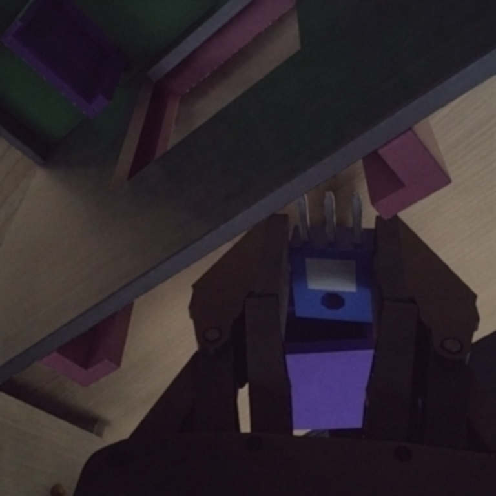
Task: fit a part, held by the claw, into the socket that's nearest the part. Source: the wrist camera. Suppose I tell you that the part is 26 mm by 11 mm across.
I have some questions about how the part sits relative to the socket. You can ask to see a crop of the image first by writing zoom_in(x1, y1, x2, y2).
zoom_in(180, 140, 450, 410)
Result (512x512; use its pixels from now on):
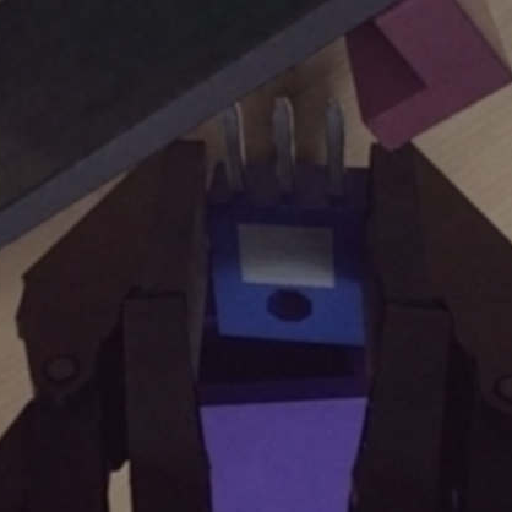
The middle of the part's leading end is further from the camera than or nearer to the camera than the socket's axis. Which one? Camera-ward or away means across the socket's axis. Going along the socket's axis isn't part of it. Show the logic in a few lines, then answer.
Leading end at x=294, y=318, socket at x=263, y=346
Gap along the axis ≈ 1.0 mm
Pushed straight in, it lands at x=294, y=321
Its miss has a component of 23.1 px further from the camera
Scale that way ≈ 4.25 px/mm
Offset = 23.1 / 4.25 = 5.4 mm
So: Further
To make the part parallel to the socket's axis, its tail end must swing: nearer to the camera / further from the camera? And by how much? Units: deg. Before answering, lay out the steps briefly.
If it were straight, the part would be seen about 41° from end-on
It's seen about 43° from end-on
Its tail end leans 43 - 41 = 2° further from the camera, so its leading end points nearer to the camera
So: 2° nearer
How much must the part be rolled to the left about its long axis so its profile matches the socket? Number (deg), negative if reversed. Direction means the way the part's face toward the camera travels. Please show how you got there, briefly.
Across its leading end, its midline runs from x=223, y=313 to x=367, y=323
Matched to the socket, that would run from x=223, y=323 to x=367, y=313
So it's rolled about 11° to the left
So: -11
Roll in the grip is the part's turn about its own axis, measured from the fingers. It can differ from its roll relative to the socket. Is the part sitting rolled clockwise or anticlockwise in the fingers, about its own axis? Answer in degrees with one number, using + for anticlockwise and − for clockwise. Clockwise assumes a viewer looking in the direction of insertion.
-6
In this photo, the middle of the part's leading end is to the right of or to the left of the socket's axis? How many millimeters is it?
5.8 mm right
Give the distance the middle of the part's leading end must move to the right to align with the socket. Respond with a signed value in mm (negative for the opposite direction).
-5.8
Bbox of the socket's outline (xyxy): [178, 307, 356, 386]
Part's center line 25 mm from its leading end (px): x=289, y=216
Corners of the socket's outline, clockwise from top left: x=178, y=318, x=345, y=307, x=356, y=375, x=178, y=386
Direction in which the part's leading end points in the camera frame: [0.13, 0.75, 0.65]
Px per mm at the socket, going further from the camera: 4.3
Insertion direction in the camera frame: [0.12, 0.73, 0.67]
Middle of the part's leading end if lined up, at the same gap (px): x=263, y=342
